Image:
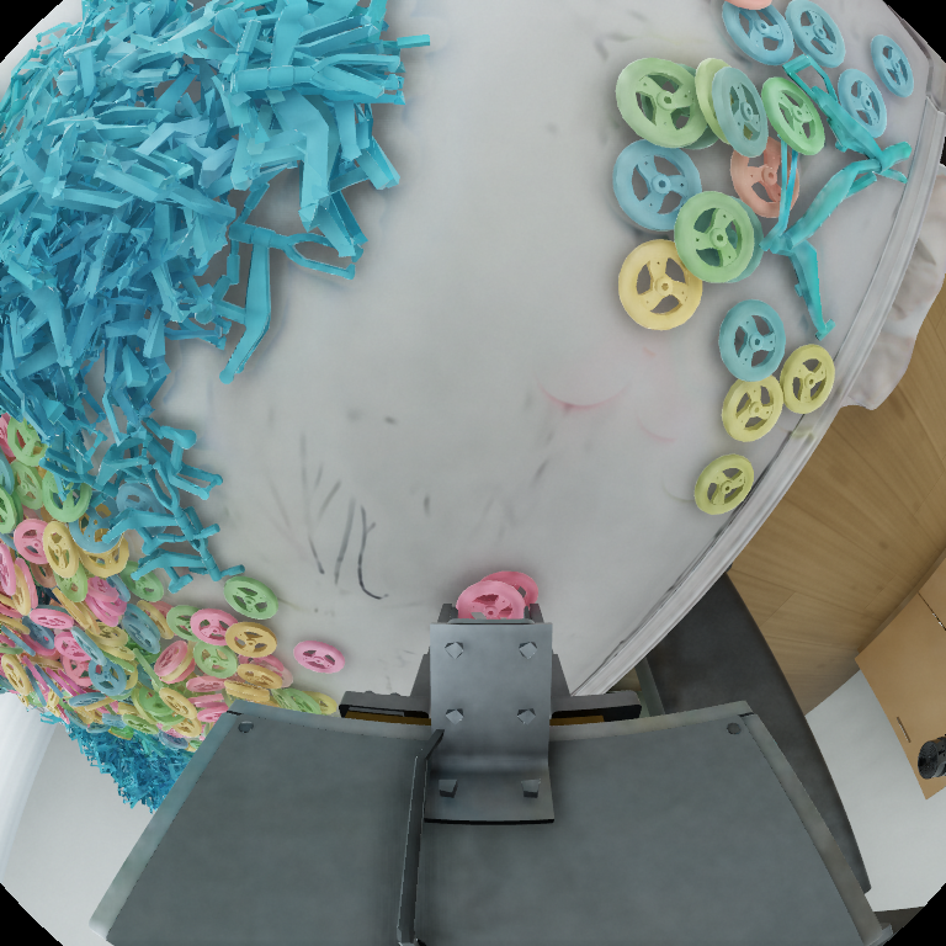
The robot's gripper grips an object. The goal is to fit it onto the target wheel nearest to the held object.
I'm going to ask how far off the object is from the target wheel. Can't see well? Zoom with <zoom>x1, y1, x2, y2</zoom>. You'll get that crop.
<zoom>420, 530, 570, 680</zoom>
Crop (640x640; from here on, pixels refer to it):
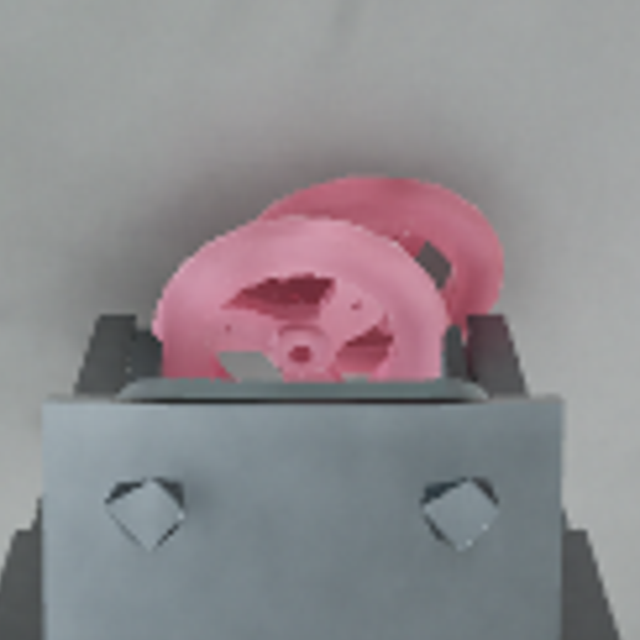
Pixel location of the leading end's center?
(301, 324)
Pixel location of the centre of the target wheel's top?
(367, 297)
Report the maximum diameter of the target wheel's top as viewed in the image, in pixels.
275 px
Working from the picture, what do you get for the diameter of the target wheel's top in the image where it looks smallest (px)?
174 px
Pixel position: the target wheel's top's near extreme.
(359, 203)
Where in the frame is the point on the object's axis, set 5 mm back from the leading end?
(301, 354)
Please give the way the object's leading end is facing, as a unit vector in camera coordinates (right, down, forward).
[0.04, -0.38, 0.93]
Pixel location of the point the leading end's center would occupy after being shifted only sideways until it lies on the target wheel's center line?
(371, 332)
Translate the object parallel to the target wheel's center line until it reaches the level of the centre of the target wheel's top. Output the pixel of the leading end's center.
(298, 288)
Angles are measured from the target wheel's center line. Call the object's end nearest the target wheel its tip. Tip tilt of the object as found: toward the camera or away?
As found, the tip is tilted 11° away from the camera.
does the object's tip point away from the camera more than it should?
yes
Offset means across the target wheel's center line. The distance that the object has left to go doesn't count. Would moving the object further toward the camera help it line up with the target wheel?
No
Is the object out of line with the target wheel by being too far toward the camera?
Yes
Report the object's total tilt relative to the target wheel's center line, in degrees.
11 degrees
